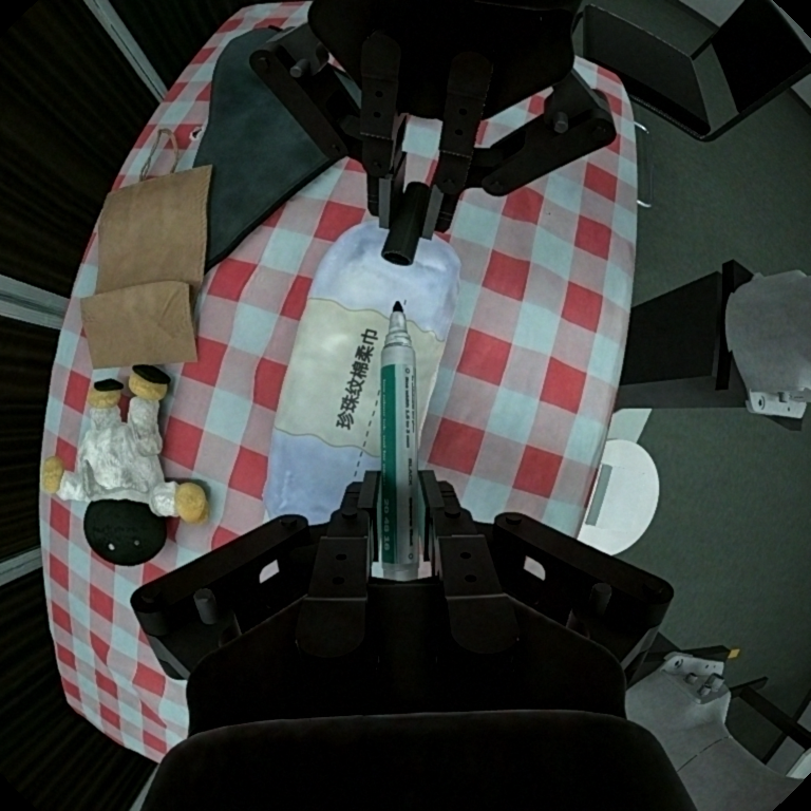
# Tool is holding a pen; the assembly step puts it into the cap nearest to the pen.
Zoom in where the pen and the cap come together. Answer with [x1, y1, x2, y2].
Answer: [360, 220, 490, 350]
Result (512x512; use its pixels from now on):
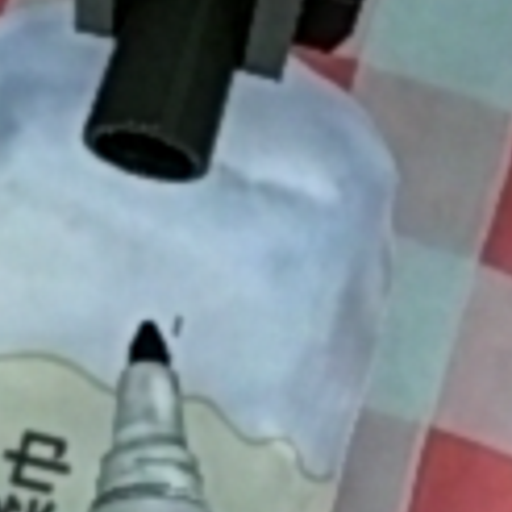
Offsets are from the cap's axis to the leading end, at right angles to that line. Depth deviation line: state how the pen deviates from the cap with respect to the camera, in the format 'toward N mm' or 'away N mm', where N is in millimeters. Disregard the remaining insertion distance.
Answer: away 4.1 mm
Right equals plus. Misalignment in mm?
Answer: 6.3 mm
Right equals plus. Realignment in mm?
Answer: -6.3 mm
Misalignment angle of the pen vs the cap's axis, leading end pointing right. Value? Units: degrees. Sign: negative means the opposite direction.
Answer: -14
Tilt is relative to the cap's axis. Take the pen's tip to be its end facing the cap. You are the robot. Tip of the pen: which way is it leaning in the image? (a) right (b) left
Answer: b
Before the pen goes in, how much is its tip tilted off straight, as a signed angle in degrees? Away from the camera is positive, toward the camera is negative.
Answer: +16°
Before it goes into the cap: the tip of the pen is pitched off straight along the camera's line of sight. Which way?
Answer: Away from the lens
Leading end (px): (148, 321)
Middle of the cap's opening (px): (144, 154)
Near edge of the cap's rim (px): (149, 135)
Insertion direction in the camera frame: [0.26, -0.96, 0.02]
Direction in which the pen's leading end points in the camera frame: [-0.02, -0.97, 0.25]
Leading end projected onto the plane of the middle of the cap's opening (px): (189, 180)
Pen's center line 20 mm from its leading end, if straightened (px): (103, 475)
